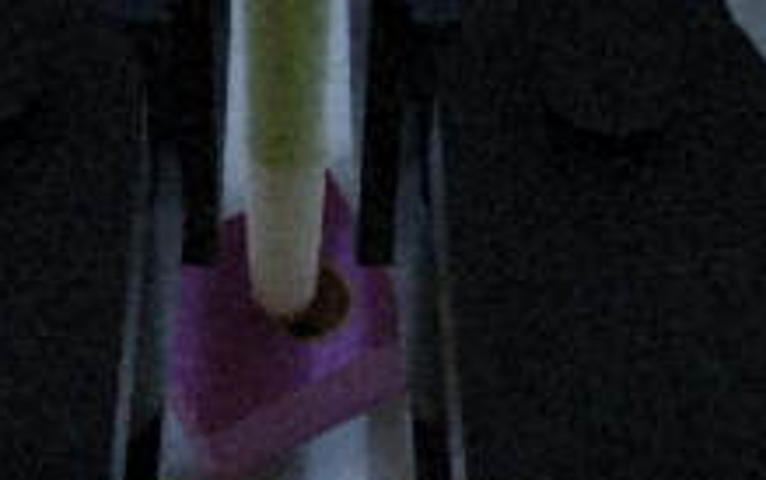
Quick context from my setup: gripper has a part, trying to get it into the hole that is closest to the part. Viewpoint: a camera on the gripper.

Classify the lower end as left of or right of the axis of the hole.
Left

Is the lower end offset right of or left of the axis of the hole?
Left

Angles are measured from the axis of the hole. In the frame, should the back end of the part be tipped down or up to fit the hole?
up

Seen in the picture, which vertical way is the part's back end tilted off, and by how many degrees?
Down, 2°

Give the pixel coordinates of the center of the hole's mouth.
[310, 300]

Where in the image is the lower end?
[283, 288]

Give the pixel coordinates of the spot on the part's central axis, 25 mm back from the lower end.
[284, 236]

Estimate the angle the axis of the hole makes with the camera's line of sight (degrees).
14

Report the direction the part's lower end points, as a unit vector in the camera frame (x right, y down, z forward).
[-0.01, 0.22, 0.98]

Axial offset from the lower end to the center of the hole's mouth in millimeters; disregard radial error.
Can't tell exactly when looking along the axis: about 0 to 27 mm. A look from the side would help.

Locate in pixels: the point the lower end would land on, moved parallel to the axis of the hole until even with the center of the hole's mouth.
[283, 298]
